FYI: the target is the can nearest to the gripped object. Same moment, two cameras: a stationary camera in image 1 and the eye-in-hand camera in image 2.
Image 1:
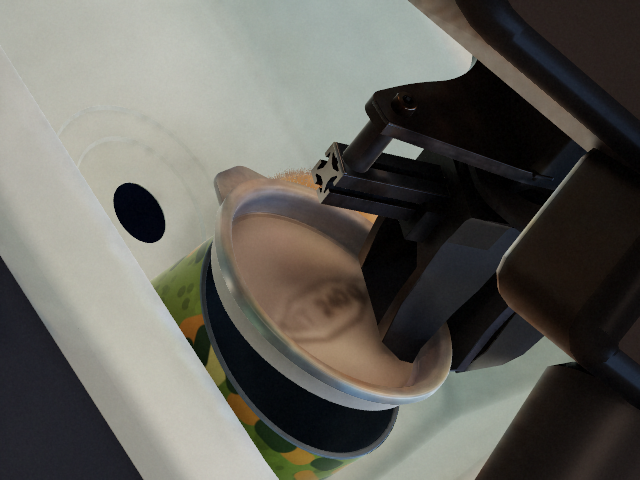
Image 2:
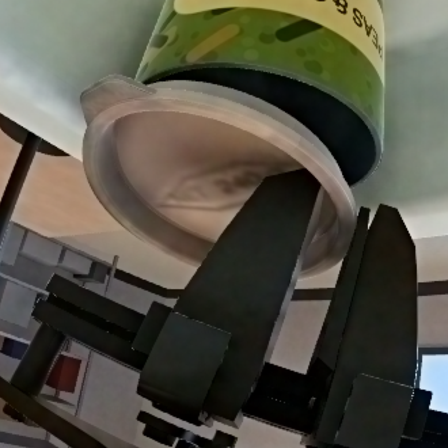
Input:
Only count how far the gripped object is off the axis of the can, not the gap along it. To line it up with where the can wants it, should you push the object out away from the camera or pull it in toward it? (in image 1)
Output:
Push out
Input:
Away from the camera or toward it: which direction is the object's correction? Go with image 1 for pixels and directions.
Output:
Away from the camera.
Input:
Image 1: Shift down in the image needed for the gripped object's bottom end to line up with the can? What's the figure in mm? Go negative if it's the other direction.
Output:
3.5
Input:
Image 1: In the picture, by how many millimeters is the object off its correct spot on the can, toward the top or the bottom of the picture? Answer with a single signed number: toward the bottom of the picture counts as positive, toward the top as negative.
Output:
-3.5 mm
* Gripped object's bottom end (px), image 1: (315, 310)
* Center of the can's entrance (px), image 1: (304, 335)
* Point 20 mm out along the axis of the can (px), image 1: (361, 297)
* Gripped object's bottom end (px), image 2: (222, 178)
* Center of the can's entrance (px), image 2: (250, 147)
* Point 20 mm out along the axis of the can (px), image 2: (235, 223)
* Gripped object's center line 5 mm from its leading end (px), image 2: (216, 195)
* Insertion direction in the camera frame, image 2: [0.17, -0.85, 0.49]
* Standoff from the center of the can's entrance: 9.5 mm
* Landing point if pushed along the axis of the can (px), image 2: (230, 143)
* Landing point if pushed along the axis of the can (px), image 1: (288, 327)
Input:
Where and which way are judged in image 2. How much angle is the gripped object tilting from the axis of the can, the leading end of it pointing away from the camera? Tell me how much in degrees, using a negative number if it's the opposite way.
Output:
11
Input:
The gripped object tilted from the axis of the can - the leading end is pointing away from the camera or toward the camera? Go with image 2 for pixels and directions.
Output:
Away
